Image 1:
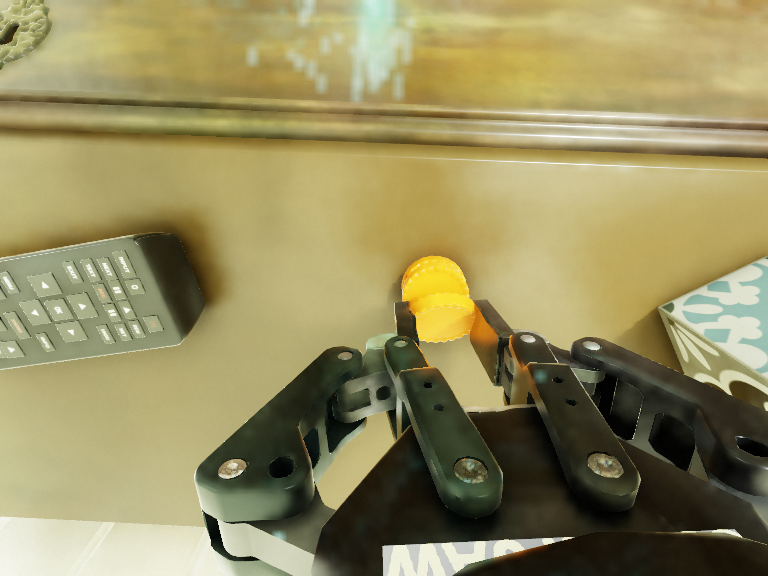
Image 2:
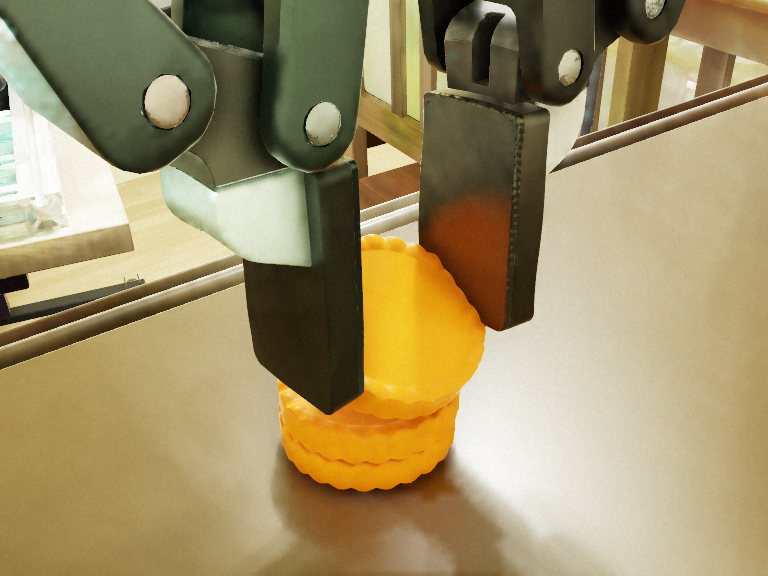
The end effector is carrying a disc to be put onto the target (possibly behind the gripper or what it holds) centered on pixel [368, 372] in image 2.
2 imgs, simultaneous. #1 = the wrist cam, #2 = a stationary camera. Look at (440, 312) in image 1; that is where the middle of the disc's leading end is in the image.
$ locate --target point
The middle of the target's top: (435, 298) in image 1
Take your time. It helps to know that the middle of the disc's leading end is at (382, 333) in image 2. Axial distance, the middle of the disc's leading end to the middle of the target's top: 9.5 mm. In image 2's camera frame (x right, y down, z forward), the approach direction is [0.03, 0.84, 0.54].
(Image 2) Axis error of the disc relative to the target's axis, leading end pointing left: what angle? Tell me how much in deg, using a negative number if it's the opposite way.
19.3
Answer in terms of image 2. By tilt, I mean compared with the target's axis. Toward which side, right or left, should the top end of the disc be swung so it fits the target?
left
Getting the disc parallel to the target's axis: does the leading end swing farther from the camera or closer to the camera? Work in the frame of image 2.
Closer
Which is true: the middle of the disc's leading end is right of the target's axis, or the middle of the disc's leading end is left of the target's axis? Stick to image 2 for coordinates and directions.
Right
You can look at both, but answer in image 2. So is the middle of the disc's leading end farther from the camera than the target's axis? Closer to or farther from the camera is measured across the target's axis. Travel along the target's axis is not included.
No
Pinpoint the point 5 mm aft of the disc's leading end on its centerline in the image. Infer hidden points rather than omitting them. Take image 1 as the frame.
(441, 322)
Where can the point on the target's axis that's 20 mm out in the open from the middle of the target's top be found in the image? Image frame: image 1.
(440, 317)
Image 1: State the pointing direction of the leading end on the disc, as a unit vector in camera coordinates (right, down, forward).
[-0.04, -0.79, 0.61]
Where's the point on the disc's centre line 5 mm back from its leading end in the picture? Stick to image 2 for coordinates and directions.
(392, 318)
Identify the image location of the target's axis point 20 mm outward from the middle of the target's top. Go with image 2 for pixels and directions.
(363, 275)
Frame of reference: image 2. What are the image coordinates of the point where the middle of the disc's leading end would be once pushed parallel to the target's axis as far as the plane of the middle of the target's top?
(384, 378)
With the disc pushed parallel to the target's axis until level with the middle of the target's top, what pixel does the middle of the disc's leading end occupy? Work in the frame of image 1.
(438, 303)
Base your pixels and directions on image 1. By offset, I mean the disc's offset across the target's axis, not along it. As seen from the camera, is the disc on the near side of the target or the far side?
far
